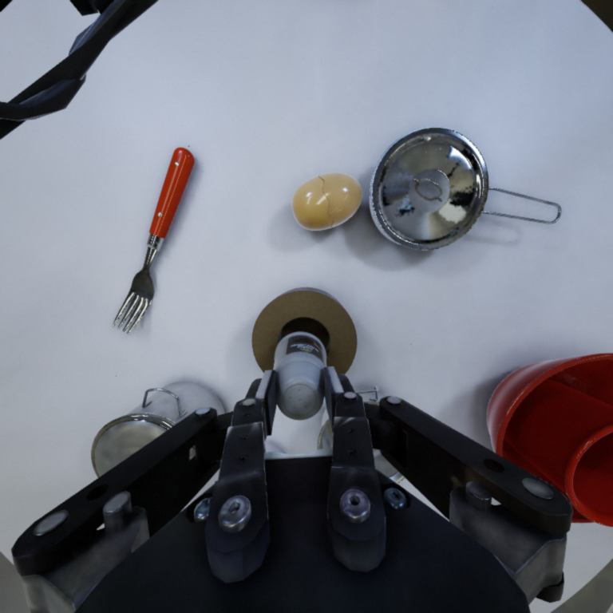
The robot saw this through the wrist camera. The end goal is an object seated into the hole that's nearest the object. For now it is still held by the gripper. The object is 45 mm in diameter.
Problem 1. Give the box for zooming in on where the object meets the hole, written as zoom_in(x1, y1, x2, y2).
zoom_in(200, 270, 350, 420)
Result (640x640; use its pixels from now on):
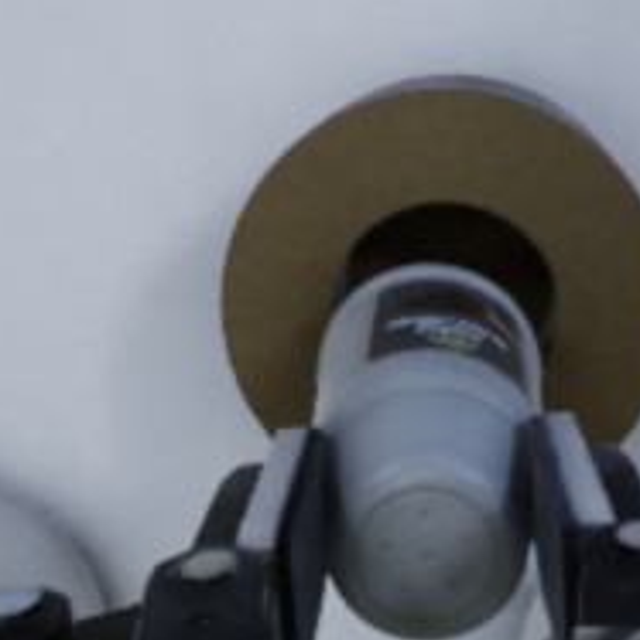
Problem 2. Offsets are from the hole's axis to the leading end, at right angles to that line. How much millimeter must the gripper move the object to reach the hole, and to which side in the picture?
1.3 mm to the right
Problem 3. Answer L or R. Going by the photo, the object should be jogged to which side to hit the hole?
R
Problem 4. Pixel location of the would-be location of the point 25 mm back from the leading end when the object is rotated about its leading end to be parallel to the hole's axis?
(420, 418)
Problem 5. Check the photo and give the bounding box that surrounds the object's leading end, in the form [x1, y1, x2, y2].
[319, 262, 538, 470]
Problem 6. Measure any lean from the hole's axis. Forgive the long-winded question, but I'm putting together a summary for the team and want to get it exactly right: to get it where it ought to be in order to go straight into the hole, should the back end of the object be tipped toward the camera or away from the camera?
Away
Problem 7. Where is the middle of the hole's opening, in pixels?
(444, 313)
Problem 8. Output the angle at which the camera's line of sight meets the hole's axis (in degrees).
18
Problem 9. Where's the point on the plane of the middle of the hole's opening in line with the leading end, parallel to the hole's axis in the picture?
(432, 351)
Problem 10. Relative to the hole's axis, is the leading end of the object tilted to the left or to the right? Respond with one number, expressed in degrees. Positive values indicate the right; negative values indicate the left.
-3
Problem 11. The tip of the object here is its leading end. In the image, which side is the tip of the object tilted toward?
Left
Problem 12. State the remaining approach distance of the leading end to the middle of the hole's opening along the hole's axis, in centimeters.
0.95 cm
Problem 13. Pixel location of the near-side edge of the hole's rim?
(462, 203)
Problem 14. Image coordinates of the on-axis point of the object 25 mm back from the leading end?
(428, 416)
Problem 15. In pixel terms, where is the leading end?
(429, 367)
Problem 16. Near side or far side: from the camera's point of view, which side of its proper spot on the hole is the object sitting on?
Far side
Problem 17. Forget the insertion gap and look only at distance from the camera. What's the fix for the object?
Move it toward the camera.
